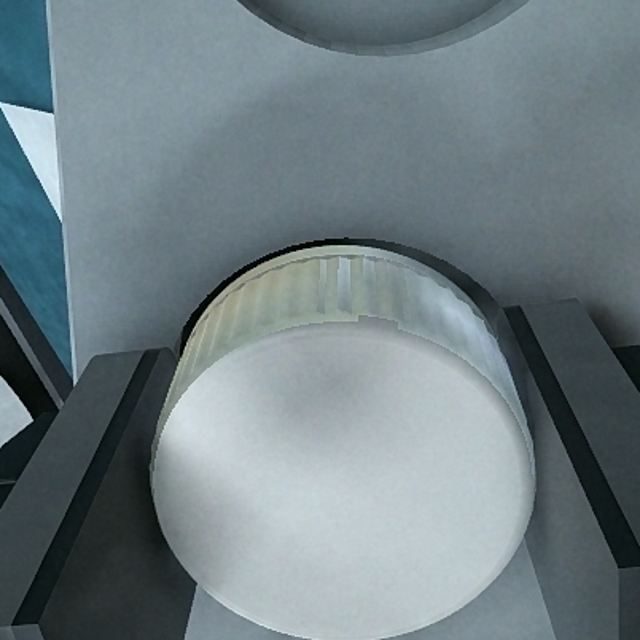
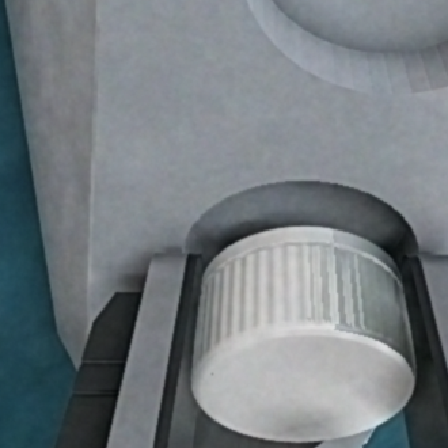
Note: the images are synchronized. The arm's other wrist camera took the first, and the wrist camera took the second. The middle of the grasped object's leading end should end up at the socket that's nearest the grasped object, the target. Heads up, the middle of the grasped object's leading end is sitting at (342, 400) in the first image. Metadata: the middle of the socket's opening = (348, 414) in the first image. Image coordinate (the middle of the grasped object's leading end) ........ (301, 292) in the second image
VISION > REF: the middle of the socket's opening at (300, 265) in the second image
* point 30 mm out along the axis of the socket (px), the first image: (353, 628)
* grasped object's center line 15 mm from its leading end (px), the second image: (303, 384)
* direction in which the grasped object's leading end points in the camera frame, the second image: [-0.02, -0.59, 0.81]
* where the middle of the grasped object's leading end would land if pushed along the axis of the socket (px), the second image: (301, 277)
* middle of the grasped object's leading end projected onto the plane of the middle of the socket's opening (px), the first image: (341, 386)
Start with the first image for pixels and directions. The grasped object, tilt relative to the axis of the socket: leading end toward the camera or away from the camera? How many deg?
0°
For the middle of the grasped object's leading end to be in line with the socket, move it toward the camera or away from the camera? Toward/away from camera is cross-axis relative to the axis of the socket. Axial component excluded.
away
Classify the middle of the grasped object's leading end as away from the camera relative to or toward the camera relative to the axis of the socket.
toward
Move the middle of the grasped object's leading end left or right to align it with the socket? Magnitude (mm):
right, 1 mm
